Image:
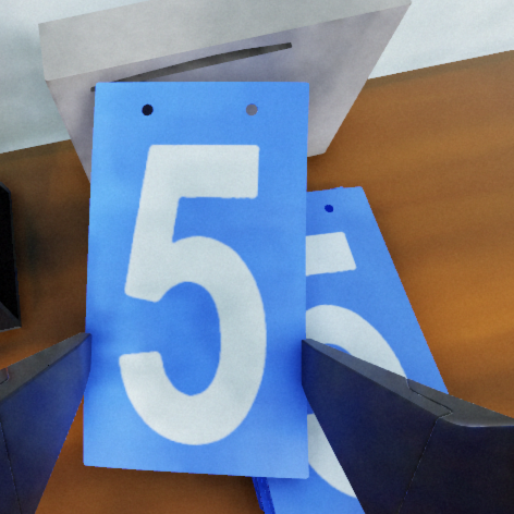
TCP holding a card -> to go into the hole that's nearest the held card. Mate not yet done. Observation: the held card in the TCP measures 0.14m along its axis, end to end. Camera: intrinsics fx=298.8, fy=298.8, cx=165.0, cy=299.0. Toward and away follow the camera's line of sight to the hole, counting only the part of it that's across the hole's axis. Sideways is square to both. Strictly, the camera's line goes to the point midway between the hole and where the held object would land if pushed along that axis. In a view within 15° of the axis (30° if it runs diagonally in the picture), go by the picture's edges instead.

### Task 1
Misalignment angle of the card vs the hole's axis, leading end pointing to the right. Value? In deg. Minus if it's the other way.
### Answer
18
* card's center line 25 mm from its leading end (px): (198, 146)
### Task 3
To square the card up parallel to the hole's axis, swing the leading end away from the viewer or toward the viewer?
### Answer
away
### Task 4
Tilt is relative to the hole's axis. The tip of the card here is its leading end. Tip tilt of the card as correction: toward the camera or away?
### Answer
As correction, the tip should be tilted 9° away from the camera.
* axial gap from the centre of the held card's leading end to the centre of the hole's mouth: 12.9 mm
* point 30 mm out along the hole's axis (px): (211, 122)
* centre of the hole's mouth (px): (191, 65)
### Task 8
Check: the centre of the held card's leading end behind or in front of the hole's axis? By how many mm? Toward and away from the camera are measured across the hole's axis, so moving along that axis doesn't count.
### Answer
3.0 mm in front
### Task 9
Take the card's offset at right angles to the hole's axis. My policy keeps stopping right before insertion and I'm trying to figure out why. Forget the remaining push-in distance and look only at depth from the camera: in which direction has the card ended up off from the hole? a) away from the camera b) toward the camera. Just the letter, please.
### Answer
b
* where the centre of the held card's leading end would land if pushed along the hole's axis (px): (191, 56)
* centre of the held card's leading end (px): (199, 79)
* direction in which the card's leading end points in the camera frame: [0.02, -1.00, 0.05]
